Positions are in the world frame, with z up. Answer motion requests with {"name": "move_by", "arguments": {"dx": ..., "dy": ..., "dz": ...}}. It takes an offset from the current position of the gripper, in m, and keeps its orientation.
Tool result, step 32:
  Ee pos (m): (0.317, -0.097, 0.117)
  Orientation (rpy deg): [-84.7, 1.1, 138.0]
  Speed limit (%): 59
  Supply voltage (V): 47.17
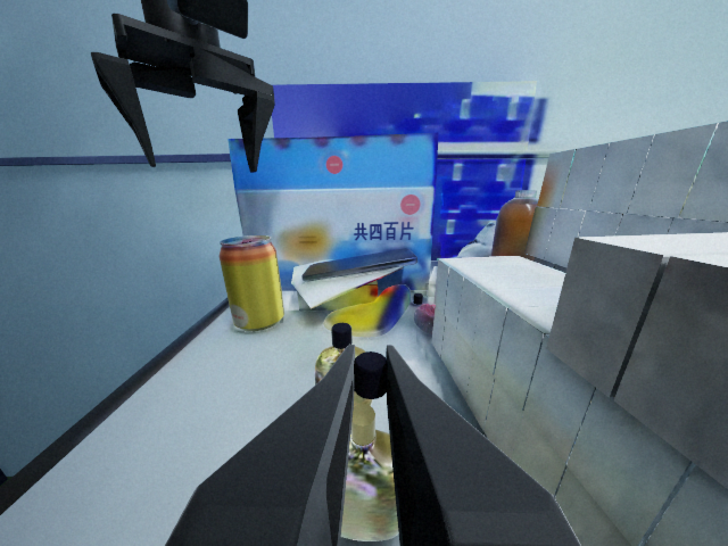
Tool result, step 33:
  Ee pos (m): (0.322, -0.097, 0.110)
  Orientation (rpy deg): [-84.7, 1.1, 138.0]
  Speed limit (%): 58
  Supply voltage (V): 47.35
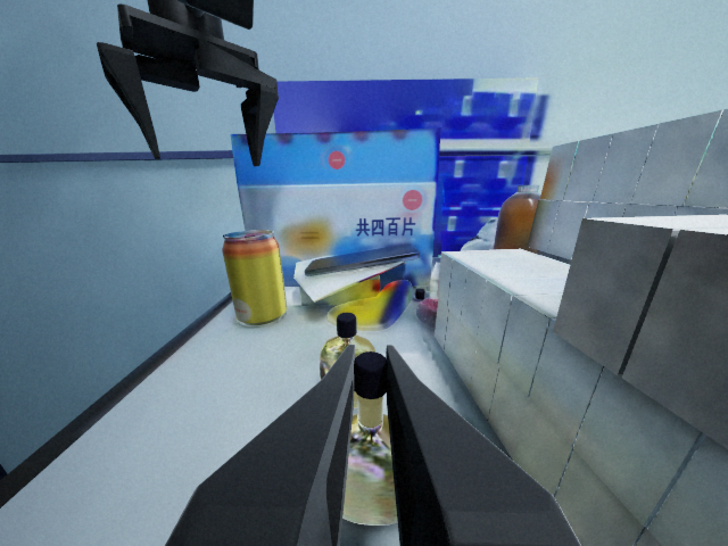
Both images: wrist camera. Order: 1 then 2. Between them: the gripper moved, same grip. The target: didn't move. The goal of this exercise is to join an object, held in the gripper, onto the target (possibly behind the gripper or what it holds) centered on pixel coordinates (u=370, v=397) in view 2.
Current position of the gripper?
(0.322, -0.097, 0.110)

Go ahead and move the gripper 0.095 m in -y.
{"name": "move_by", "arguments": {"dx": 0.000, "dy": -0.095, "dz": 0.000}}

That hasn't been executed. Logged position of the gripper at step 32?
(0.317, -0.097, 0.117)

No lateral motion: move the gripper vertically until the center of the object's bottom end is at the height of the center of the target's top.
{"name": "move_by", "arguments": {"dx": 0.000, "dy": 0.000, "dz": -0.006}}

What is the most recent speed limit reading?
58%
